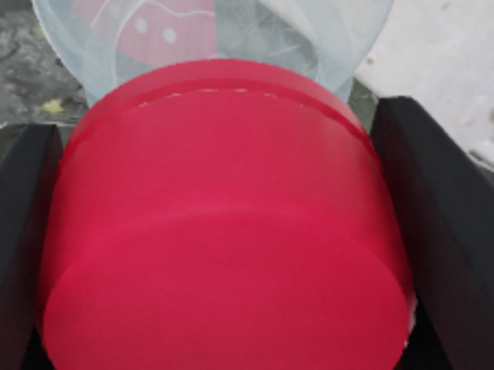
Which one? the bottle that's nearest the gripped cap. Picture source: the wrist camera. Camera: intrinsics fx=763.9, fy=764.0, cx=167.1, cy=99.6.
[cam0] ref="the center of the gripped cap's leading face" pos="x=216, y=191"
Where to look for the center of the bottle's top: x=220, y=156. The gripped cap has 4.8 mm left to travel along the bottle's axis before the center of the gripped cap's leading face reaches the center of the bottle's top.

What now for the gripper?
Swing the gripped cap's tail end 4° toward the viewer, pivoting on its leading end. Then slide it straight on.
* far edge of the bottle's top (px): x=223, y=246
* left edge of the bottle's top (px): x=100, y=160
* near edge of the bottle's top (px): x=215, y=50
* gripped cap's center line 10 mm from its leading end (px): x=220, y=267
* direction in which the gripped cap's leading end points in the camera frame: [0.02, -0.58, 0.81]
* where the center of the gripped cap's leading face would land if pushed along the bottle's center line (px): x=215, y=162
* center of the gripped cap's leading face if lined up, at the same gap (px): x=221, y=184
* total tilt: 4°
